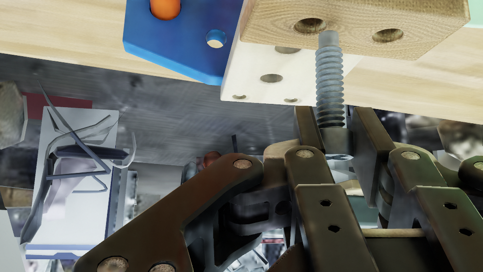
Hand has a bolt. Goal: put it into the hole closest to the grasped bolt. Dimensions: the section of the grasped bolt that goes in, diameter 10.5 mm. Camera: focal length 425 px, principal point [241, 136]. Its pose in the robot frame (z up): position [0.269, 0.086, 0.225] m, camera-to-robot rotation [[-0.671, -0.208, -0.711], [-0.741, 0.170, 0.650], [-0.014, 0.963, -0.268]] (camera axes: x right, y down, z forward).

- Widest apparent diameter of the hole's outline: 32 px
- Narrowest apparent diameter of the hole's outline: 16 px
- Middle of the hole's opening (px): [309, 26]
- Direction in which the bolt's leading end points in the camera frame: [0.02, -0.98, 0.21]
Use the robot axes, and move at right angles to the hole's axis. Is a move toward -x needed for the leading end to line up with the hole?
No
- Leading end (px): [328, 34]
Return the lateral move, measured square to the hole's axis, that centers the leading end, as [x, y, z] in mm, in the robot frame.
[3.5, 6.7, 0.0]
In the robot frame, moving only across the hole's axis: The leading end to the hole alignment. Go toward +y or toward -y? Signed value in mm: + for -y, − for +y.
-6.7
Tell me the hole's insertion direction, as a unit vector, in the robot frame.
[0.00, 0.00, -1.00]
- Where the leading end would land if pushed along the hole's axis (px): [328, 24]
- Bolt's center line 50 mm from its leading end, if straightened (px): [333, 150]
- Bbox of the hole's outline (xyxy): [294, 18, 325, 34]
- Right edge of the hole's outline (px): [325, 25]
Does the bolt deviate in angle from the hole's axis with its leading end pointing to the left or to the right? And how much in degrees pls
Right, 1.1°
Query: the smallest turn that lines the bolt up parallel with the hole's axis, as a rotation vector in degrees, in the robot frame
[3, 2, 0]
